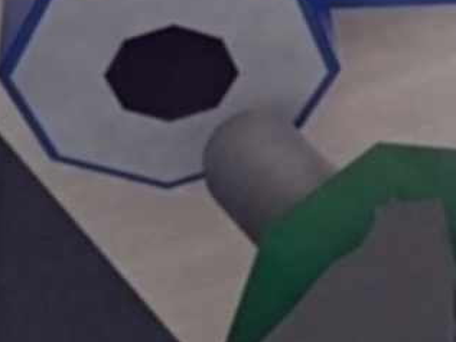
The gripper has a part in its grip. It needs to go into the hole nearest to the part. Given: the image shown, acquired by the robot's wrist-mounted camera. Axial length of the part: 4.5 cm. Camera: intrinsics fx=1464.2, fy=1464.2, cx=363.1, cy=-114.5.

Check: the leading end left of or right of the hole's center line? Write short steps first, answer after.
Leading end at [241, 149], hole at [171, 74]
Gap along the axis ≈ 10.8 mm
Pushed straight in, it lands at [234, 80]
Its miss has a component of 62.5 px right
Scale that way ≈ 8.82 px/mm
Offset = 62.5 / 8.82 = 7.1 mm
So: Right
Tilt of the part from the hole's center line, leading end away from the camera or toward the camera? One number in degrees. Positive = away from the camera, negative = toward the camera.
+14
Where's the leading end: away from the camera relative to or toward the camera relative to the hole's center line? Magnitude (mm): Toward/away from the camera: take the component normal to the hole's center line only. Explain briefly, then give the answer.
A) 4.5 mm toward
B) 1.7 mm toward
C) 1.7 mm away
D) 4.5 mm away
Leading end at [241, 149], hole at [171, 74]
Gap along the axis ≈ 10.8 mm
Pushed straight in, it lands at [234, 80]
Its miss has a component of 10.9 px away from the camera
Scale that way ≈ 6.35 px/mm
Offset = 10.9 / 6.35 = 1.7 mm
So: C
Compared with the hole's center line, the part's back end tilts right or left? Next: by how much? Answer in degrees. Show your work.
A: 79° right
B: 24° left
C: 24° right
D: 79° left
Leading end at [241, 149]
20 mm back along its center line: [333, 244]
If it were straight, that would be at [255, 299]
The difference has a component of 81.3 px right
At about 10.2 px/mm, that's 81.3 / 10.2 = 8.0 mm
Its back end leans asin(8.0 / 20) = 24° that way, so its leading end points left
So: C
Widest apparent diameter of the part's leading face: 98 px
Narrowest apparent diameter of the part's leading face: 73 px
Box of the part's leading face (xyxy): [197, 105, 283, 192]
